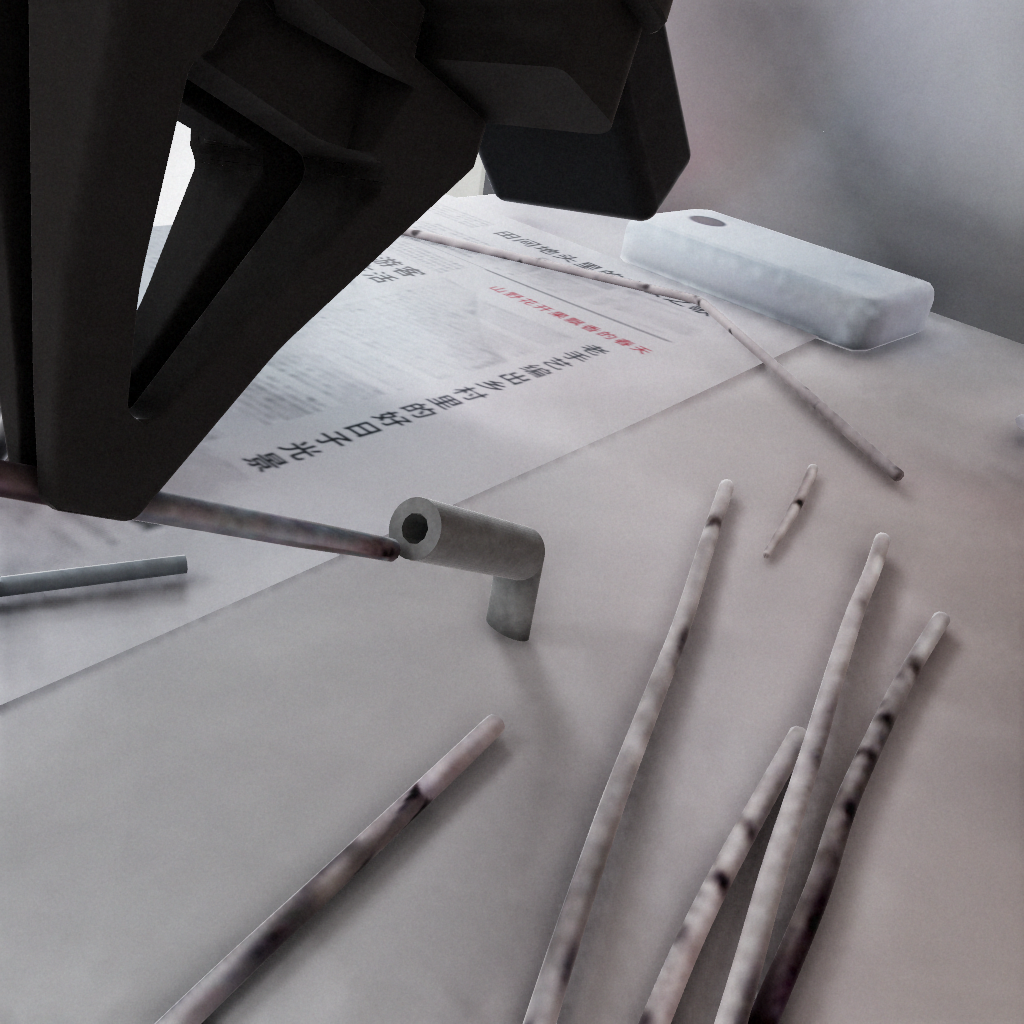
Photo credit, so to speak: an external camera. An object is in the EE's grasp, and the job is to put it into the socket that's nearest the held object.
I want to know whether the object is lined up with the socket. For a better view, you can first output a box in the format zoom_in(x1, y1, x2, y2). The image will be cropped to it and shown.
zoom_in(280, 460, 460, 640)
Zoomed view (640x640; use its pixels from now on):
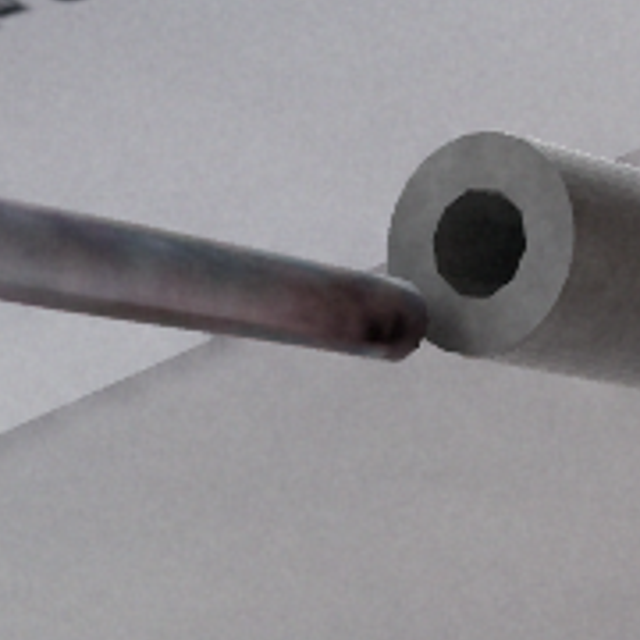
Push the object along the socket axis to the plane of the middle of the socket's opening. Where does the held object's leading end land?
(411,324)
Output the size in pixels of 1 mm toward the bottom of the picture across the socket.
17.8
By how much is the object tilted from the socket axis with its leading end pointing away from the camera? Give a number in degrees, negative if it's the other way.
1
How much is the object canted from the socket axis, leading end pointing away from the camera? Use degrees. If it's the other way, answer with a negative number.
1
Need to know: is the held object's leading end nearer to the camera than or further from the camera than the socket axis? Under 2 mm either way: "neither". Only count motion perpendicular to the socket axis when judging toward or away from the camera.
further
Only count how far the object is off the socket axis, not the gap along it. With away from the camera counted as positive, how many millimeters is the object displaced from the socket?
3.4 mm
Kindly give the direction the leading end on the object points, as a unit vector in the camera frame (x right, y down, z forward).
[0.48, 0.14, 0.87]
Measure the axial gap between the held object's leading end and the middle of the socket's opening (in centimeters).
0.16
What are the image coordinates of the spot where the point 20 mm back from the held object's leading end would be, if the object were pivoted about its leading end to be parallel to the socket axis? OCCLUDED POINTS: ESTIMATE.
(169,277)
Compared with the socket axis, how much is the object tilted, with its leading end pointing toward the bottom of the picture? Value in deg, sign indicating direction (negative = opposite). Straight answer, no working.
0
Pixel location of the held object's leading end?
(395,320)
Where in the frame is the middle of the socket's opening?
(479,242)
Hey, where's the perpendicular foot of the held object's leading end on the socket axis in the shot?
(463,239)
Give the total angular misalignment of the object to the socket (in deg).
1
